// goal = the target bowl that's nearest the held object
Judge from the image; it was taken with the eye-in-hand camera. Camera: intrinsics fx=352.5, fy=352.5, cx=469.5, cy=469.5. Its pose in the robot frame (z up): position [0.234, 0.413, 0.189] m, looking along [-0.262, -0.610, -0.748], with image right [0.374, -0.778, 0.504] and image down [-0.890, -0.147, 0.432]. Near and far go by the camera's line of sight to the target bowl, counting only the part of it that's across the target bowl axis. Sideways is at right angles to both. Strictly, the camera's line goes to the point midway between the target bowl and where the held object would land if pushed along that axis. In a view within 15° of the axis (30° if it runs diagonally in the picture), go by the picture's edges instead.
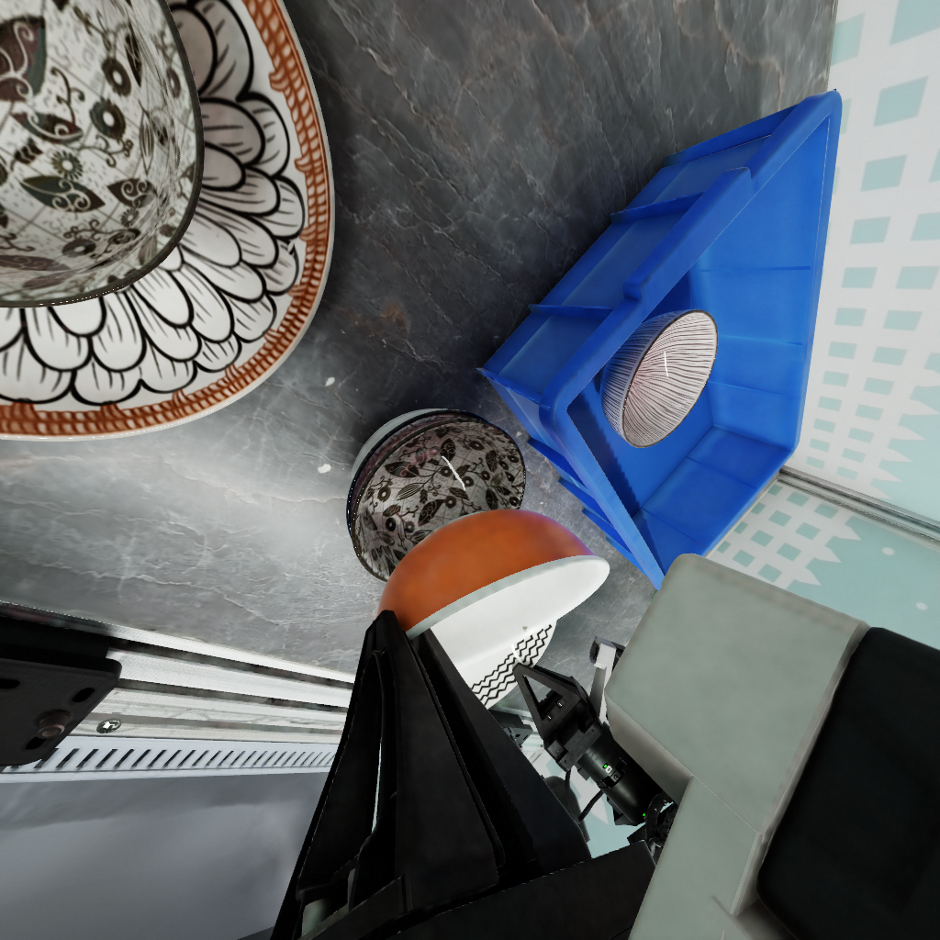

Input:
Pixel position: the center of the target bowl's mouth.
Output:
[450, 510]
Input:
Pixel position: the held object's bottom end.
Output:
[461, 539]
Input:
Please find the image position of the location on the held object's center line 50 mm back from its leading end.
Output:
[500, 628]
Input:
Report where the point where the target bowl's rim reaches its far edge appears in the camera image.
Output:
[486, 553]
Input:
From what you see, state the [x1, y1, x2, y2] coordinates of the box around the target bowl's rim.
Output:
[357, 423, 523, 584]
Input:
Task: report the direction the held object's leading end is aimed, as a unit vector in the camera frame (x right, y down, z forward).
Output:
[-0.38, -0.73, 0.57]
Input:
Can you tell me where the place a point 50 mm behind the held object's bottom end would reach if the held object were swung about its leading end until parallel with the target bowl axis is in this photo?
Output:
[516, 604]
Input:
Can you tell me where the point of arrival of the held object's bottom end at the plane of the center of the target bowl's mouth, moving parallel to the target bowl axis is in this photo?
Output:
[440, 514]
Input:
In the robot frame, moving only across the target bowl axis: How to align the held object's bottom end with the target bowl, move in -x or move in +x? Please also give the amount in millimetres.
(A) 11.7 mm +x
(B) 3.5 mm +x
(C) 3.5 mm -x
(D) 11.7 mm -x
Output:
B
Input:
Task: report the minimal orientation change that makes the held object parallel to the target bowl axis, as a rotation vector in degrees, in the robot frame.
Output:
[-3, 21, 0]
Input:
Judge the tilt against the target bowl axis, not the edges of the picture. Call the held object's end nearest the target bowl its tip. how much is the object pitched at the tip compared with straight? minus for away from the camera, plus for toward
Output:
+15°
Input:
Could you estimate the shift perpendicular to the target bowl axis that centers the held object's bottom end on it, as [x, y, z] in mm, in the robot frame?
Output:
[3.5, -5.3, 0.0]
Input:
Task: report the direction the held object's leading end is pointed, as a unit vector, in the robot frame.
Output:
[0.36, 0.06, -0.93]
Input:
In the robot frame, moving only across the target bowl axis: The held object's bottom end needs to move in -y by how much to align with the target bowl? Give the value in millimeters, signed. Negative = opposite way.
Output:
5.3
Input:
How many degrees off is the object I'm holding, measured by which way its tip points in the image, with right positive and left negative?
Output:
15°
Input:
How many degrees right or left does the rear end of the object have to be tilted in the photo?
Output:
15° right.
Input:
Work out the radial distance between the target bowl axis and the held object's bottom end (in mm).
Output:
6.3 mm
